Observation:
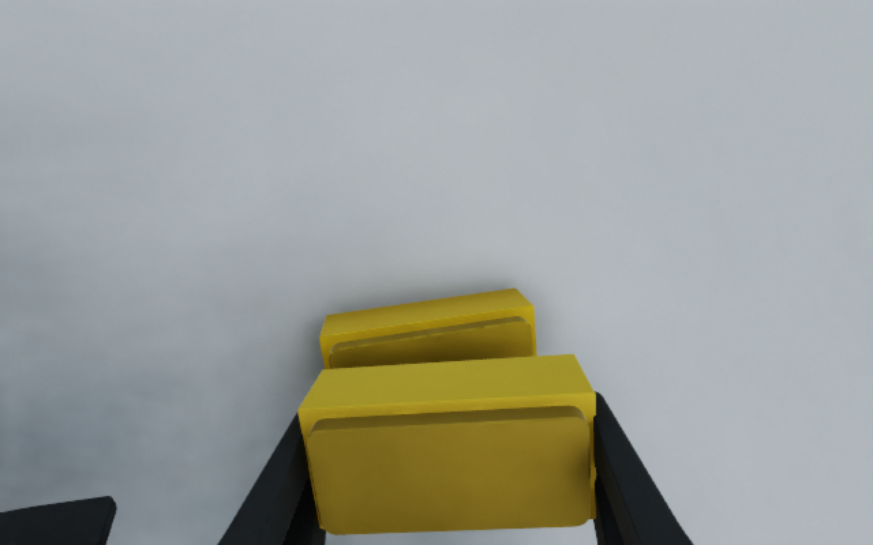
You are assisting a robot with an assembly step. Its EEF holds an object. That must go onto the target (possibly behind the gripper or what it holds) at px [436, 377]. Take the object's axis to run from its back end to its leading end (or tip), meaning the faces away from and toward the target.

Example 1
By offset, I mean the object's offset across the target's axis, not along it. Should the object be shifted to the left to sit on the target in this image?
Yes
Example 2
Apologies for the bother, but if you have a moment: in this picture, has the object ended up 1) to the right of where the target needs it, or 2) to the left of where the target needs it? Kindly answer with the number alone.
1
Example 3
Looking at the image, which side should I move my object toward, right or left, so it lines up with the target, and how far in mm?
Left, 1.2 mm
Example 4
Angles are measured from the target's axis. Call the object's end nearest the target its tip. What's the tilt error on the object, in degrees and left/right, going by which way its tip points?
10° right
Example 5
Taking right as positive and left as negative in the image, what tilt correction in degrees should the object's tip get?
-10°
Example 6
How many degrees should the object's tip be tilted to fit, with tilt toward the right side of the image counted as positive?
-10°
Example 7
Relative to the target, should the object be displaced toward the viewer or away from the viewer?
Toward the viewer
